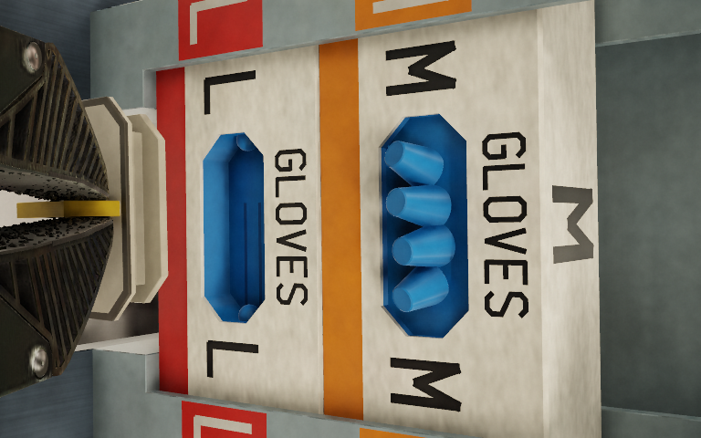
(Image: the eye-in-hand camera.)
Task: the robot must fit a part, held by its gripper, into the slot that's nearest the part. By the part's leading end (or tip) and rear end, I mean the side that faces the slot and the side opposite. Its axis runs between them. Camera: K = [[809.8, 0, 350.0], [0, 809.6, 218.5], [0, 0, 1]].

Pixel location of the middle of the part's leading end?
(136, 208)
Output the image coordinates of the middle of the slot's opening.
(231, 227)
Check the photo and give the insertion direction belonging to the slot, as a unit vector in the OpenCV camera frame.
[0.55, 0.00, 0.83]
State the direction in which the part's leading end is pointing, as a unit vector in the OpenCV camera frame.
[0.60, -0.02, 0.80]
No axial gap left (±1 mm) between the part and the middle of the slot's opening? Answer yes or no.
no
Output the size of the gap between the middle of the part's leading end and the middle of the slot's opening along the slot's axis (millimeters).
36 mm
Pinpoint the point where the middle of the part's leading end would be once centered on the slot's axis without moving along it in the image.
(141, 228)
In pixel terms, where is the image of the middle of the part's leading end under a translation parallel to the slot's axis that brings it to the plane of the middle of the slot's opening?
(226, 209)
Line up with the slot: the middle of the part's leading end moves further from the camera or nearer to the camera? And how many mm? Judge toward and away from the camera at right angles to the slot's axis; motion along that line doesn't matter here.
nearer, 2 mm
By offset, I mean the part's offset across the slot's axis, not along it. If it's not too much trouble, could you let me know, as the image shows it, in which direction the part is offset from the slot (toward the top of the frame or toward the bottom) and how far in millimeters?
Toward the top of the frame, 5 mm
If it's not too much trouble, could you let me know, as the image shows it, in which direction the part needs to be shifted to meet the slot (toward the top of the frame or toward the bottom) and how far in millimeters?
Toward the bottom of the frame, 5 mm
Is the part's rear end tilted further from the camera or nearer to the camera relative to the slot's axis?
further
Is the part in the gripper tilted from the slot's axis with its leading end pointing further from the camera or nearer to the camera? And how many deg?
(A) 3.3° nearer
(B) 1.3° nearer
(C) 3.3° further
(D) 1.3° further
A
